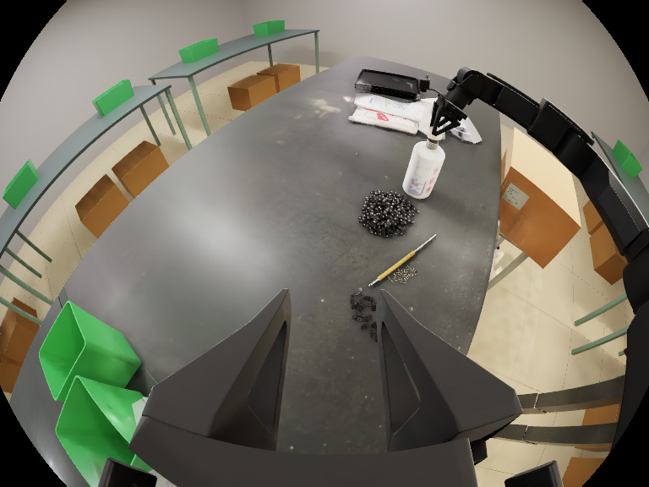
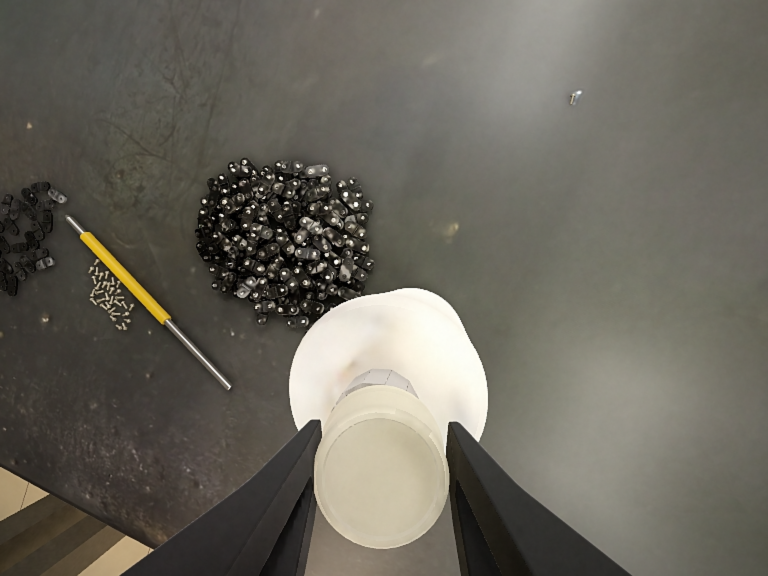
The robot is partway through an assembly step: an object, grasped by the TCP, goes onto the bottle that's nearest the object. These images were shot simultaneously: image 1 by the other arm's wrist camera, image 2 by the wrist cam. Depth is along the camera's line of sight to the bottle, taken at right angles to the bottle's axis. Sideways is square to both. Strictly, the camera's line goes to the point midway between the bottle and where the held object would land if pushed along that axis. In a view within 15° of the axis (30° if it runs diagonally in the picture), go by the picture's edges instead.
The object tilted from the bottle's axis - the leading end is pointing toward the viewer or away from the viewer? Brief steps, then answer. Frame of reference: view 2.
If it were straight, the object would be seen about 27° from end-on
It's seen about 19° from end-on
Its tail end leans 27 - 19 = 8° toward the viewer, so its leading end points away from the viewer
Answer: away
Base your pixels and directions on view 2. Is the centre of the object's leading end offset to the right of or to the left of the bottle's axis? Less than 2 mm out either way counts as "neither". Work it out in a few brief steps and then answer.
Leading end at (382, 444), bottle at (372, 426)
Gap along the axis ≈ 8.3 mm
Pushed straight on, it lands at (385, 433)
Its miss has a component of 14.8 px to the right
Scale that way ≈ 2.8 px/mm
Offset = 14.8 / 2.8 = 5.3 mm
Answer: right
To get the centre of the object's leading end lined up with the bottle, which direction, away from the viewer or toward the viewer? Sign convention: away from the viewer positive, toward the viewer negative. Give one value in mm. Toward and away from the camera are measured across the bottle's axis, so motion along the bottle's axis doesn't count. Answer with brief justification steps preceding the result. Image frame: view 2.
View 2: leading end at (382, 444), bottle at (372, 426)
View 1: leading end at (434, 137), bottle at (433, 140)
Let g be the gap along the axis, d the offset away from view 2's camera, and s the offset to the right in view 2
s ≈ 5.3 mm
In view 2 it looks 3.8 mm out along the axis: 0.42 g + 0.91 d - 0.04 s = 3.8
In view 1 it looks 9.8 mm out along the axis: 0.88 g - 0.04 d + 0.48 s = 9.8
Solving: g = 8.3 mm, d = 0.6 mm
Answer: -0.6
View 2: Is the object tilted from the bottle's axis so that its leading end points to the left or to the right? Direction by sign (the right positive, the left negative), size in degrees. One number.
-5
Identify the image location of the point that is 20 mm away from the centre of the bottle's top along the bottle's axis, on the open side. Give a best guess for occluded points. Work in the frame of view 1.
(434, 134)
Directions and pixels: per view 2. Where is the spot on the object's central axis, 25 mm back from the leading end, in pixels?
(380, 478)
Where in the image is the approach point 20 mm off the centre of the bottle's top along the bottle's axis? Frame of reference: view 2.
(360, 453)
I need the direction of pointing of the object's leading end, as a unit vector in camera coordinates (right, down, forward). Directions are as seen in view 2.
[0.01, 0.09, 1.00]
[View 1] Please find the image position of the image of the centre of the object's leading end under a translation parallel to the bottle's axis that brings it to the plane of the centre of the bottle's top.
(433, 140)
